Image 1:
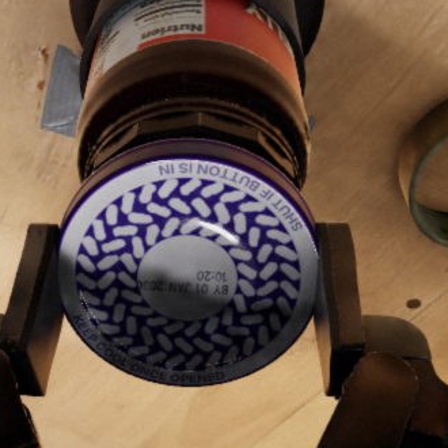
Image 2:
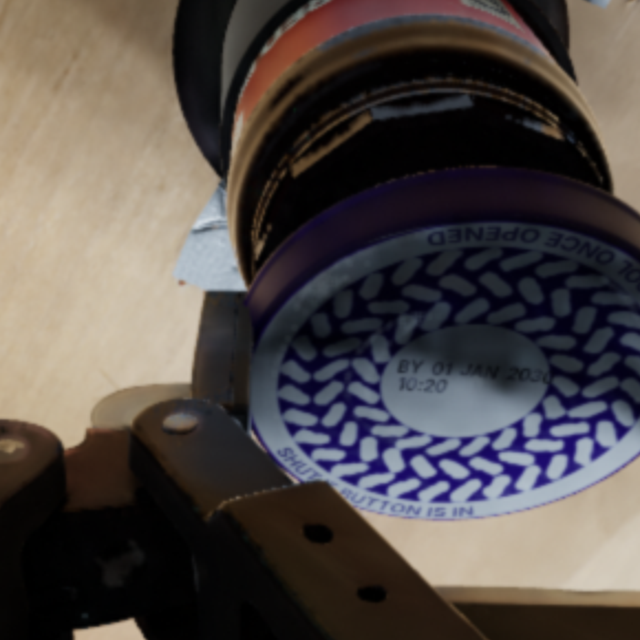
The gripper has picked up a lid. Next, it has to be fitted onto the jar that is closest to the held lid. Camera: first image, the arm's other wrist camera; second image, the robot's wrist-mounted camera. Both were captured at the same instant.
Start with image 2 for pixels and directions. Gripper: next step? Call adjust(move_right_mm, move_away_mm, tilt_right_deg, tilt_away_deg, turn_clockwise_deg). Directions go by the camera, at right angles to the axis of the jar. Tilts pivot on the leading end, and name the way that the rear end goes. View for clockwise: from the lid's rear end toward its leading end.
adjust(-0.3, -1.0, 5, -15, 0)
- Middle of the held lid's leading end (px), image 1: (188, 262)
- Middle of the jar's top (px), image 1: (191, 216)
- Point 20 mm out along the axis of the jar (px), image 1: (190, 269)
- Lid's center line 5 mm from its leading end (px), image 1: (187, 272)
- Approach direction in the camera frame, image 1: [0.03, -0.67, 0.74]
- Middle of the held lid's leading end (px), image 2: (457, 342)
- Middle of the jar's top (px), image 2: (437, 281)
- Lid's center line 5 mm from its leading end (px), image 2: (461, 367)
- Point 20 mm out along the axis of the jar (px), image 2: (455, 343)
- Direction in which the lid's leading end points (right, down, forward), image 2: [0.01, -0.69, 0.72]
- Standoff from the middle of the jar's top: 18 mm
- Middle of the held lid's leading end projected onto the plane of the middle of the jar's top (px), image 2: (441, 286)
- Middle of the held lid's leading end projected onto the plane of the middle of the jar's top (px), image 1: (188, 214)
